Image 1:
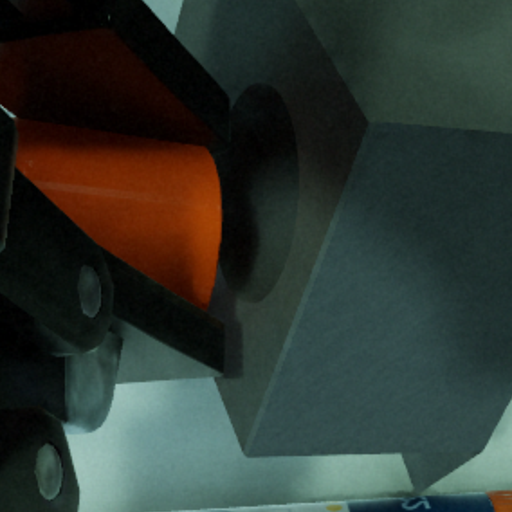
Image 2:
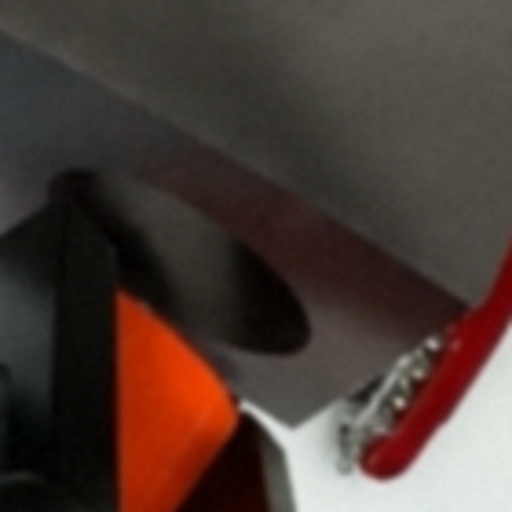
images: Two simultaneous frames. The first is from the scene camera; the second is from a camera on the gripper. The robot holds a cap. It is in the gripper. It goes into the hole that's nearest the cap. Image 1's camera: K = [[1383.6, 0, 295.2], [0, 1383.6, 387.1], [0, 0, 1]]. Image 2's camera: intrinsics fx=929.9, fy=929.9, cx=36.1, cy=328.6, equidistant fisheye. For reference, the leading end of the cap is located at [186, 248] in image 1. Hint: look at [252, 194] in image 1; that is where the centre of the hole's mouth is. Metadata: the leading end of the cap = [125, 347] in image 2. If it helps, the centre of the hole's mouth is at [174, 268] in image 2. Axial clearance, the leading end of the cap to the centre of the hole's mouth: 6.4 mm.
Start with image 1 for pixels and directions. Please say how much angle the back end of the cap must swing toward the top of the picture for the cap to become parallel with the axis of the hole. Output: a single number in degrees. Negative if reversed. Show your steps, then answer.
Leading end at [186, 248]
10 mm back along its center line: [112, 239]
If it were straight, that would be at [112, 245]
The difference has a component of 6.2 px toward the top of the picture
At about 7.86 px/mm, that's 6.2 / 7.86 = 0.8 mm
Its back end leans asin(0.8 / 10) = 5° that way, so its leading end points toward the bottom of the picture
So: -5
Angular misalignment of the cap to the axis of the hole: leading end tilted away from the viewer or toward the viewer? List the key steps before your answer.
If it were straight, the cap would be seen about 70° from end-on
It's seen about 72° from end-on
Its back end leans 72 - 70 = 2° away from the viewer, so its leading end points toward the viewer
So: toward
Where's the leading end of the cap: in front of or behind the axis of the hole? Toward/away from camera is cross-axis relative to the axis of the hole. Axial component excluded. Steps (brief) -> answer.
Image 1: leading end at [186, 248], hole at [252, 194]
Image 2: leading end at [125, 347], hole at [174, 268]
Let g be the gap along the axis, d the offset away from image 1's camera, and s the offset downward in image 1
s ≈ 7.4 mm
In image 1 it looks 8.3 mm out along the axis: 0.92 g + 0.39 d - 0.01 s = 8.3
In image 2 it looks 0.0 mm across the axis (right is positive): -0.76 d + 0.65 s = 0.0
Solving: g = 6.4 mm, d = 6.3 mm
So: behind
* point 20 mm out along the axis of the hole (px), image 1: [101, 185]
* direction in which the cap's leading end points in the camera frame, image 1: [0.92, 0.08, 0.39]
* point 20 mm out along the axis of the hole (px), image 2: [57, 451]
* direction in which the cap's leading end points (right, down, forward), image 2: [0.61, -0.76, 0.24]
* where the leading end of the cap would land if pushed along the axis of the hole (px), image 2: [157, 296]
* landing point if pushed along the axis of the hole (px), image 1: [231, 250]
